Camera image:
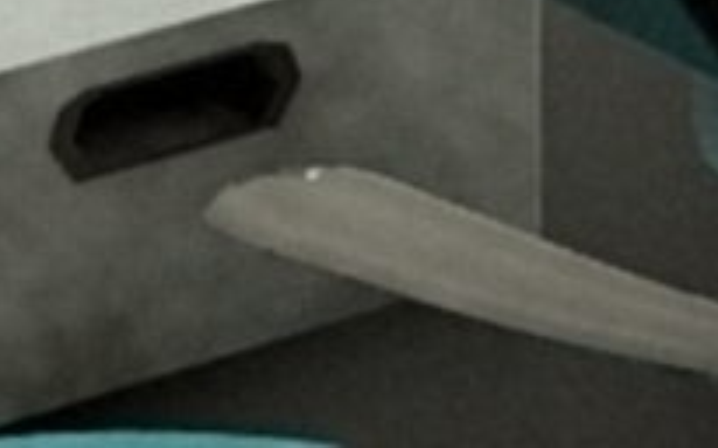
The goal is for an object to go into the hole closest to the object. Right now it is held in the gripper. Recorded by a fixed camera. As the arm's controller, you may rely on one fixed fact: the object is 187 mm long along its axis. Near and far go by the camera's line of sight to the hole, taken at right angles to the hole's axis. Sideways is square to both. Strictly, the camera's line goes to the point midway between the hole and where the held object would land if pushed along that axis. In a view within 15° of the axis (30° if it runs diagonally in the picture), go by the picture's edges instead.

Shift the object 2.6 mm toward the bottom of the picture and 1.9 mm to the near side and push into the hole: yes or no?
No. That move goes the wrong way. Tilt the object's rear end 4 degrees toward the bottom of the picture and 4 degrees to the far side, pivoting on its leading end. Move the object 2.6 mm toward the top of the picture and 1.9 mm to the near side. Then slide it straight in.
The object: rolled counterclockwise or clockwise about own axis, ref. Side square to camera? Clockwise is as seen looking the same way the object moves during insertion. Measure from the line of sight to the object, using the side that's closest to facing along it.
Counterclockwise
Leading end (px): [257, 187]
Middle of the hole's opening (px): [176, 109]
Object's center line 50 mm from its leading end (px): [665, 346]
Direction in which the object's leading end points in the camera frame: [-0.47, -0.15, 0.87]
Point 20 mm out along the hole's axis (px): [327, 185]
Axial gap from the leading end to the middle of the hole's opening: 10.6 mm
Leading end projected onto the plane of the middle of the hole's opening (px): [178, 147]
